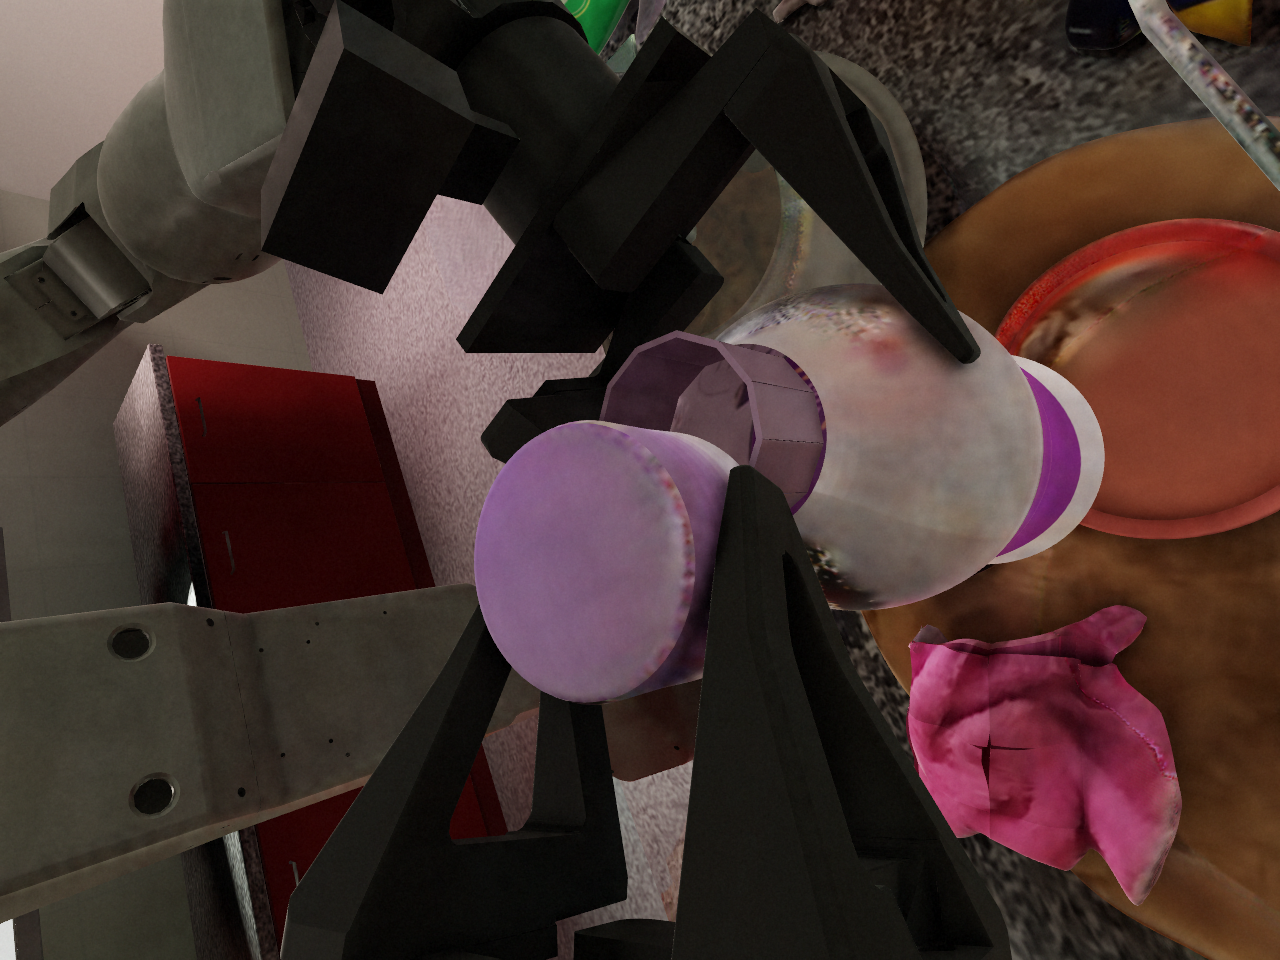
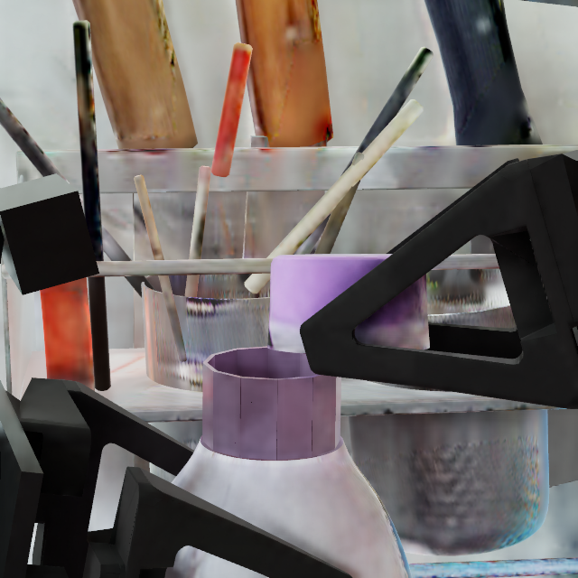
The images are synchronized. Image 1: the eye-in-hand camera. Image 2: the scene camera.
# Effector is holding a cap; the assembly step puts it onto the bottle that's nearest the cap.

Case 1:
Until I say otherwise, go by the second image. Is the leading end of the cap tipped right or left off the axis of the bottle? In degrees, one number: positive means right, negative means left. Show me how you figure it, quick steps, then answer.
Leading end at x=348, y=348
20 mm back along its center line: x=348, y=282
If it were straight, that would be at x=349, y=283
The difference has a component of 1.2 px left
At about 3.34 px/mm, that's 1.2 / 3.34 = 0.4 mm
Its tail end leans asin(0.4 / 20) = 1° that way, so its leading end points right
So: +1

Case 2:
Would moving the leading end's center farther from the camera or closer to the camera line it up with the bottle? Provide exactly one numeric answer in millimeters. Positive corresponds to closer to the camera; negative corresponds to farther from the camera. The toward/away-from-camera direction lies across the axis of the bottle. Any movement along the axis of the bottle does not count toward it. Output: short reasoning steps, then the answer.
The second image: leading end at x=348, y=348, bottle at x=272, y=362
The first image: leading end at x=658, y=555, bottle at x=671, y=435
Let g be the gap along the axis, d the offset away from the second image's camera, and s the offset to the right in the second image
s ≈ 23.0 mm
In the second image it looks 4.2 mm out along the axis: 0.97 g + 0.24 d - 0.01 s = 4.2
In the first image it looks 0.8 mm out along the axis: 0.62 g - 0.71 d - 0.34 s = 0.8
Solving: g = 6.2 mm, d = -6.7 mm
So: -6.7

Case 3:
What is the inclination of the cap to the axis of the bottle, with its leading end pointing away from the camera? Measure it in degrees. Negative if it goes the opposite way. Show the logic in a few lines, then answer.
Leading end at x=348, y=348
20 mm back along its center line: x=348, y=282
If it were straight, that would be at x=349, y=283
The difference has a component of 2.0 px farther from the camera
At about 0.64 px/mm, that's 2.0 / 0.64 = 3.1 mm
Its tail end leans asin(3.1 / 20) = 9° that way, so its leading end points closer to the camera
So: -9
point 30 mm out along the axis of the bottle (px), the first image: x=564, y=428
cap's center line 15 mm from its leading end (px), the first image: x=615, y=558
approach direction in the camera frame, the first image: [0.65, -0.01, 0.76]
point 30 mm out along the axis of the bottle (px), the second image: x=273, y=265
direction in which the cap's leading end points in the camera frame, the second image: [0.00, 1.00, 0.04]
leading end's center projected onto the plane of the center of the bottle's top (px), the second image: x=348, y=368
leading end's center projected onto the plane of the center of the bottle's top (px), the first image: x=678, y=553

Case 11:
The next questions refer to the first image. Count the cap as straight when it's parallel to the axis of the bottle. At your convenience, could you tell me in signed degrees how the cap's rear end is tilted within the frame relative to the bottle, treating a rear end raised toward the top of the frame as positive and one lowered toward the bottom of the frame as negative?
+4°
